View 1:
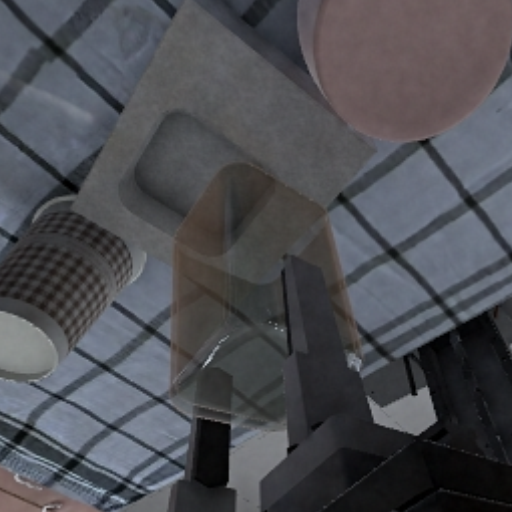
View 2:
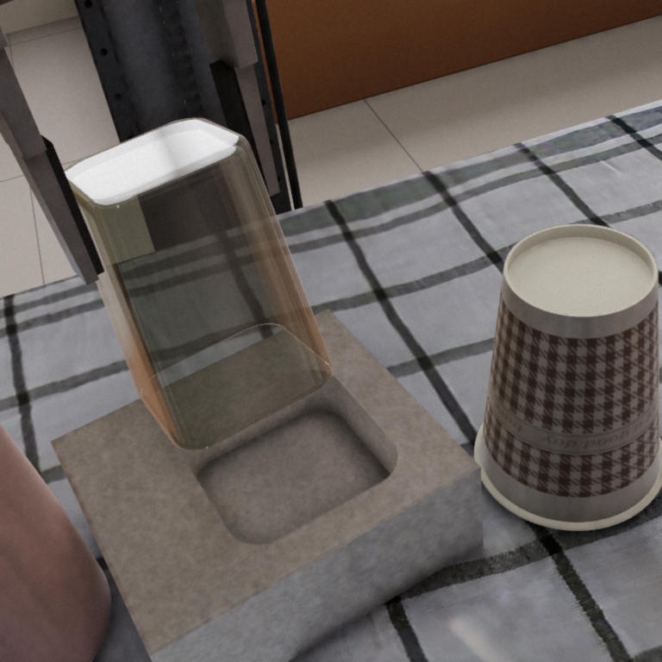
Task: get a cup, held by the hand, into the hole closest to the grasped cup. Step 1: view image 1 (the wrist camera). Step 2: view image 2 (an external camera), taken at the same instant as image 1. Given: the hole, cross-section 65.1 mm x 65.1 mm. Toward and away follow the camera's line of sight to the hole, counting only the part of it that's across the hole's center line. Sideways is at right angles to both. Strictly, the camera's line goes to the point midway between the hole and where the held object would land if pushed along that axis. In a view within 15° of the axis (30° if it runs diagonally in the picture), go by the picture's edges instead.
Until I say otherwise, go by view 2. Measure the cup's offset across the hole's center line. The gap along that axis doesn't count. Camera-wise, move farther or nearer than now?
Nearer

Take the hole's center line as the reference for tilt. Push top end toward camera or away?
toward

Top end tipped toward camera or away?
away

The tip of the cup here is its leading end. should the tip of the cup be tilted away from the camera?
yes

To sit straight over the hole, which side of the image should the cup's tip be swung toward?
Left

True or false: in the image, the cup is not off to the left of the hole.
False

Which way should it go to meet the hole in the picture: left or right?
Right
